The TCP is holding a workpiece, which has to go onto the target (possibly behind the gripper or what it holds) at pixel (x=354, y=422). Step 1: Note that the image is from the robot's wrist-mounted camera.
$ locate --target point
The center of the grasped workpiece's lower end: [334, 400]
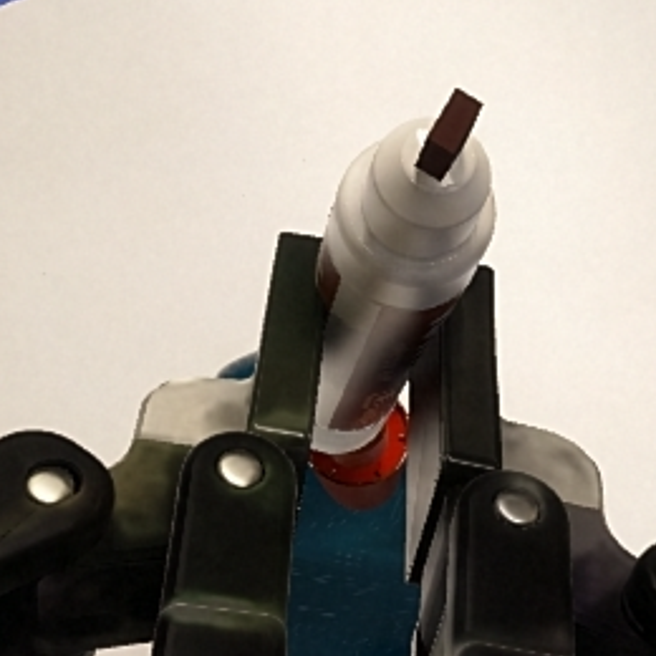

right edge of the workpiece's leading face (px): [387, 394]
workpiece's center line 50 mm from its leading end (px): [371, 314]
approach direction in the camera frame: [0.05, 0.38, 0.92]
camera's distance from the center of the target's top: 24.0 cm
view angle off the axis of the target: 19.9°
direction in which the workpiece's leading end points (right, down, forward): [-0.10, 0.25, 0.96]
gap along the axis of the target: 2.1 mm
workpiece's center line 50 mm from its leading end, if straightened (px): [313, 268]
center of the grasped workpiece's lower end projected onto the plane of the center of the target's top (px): [334, 404]
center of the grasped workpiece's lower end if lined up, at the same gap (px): [354, 417]
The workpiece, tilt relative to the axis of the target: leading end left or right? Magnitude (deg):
left, 7.7°
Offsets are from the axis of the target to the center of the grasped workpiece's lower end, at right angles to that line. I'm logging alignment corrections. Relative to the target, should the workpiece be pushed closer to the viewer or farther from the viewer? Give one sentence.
It should be pushed closer to the viewer.
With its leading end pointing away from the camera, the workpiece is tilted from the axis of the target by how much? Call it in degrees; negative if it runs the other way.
8.6
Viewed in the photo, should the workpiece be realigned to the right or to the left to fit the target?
Right
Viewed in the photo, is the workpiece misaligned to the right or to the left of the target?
Left
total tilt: 11.6°
